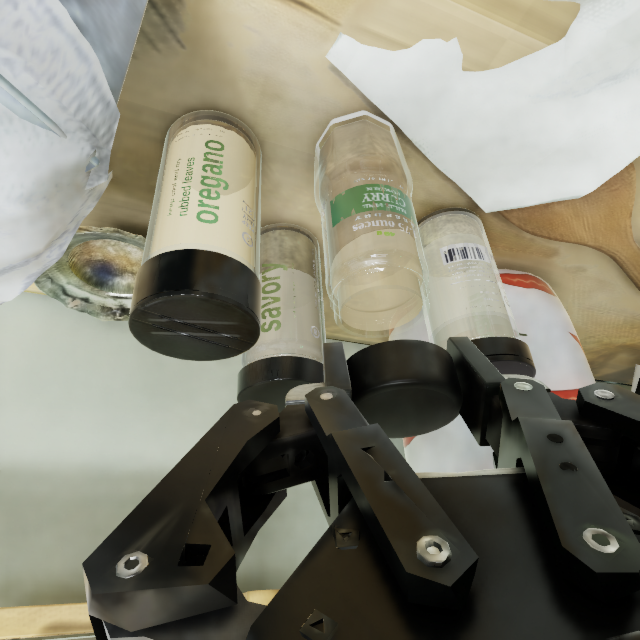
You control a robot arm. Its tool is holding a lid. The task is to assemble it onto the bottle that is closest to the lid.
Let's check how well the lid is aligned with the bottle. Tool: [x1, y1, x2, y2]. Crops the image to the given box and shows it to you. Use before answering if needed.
[270, 210, 510, 450]
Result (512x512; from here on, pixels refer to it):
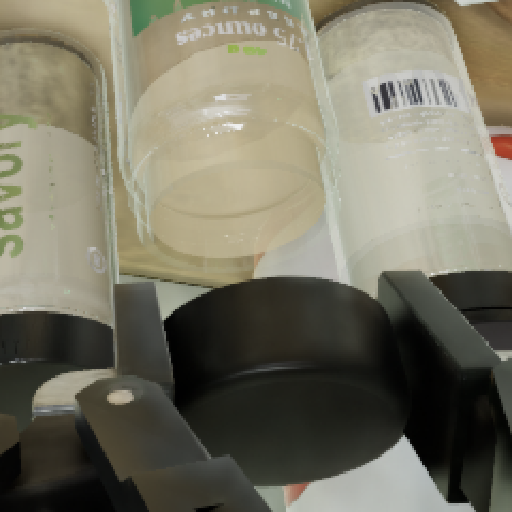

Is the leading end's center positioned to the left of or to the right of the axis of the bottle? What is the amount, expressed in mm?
Right, 1.9 mm

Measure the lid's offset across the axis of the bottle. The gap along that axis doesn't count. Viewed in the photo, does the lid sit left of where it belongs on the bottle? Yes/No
No

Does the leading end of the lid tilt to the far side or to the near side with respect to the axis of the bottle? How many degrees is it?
Far side, 6 degrees

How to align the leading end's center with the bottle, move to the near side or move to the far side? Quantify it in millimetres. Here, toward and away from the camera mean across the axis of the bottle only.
Far side, 0.3 mm

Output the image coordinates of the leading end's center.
(268, 345)

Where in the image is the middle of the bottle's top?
(238, 221)

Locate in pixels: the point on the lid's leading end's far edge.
(277, 403)

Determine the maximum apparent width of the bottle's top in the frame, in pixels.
206 px

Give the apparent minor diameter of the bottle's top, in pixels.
109 px

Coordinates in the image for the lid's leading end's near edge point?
(258, 276)

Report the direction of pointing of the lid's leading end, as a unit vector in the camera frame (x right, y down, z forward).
[-0.03, -0.78, 0.62]

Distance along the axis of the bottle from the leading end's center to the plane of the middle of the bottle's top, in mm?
25.7 mm

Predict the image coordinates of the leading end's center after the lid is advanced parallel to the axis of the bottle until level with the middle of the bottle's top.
(248, 219)

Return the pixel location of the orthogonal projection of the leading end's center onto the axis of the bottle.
(257, 348)

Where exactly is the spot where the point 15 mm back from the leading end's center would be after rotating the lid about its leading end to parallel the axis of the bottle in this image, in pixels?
(281, 430)

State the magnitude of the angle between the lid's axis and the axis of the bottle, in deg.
6 degrees
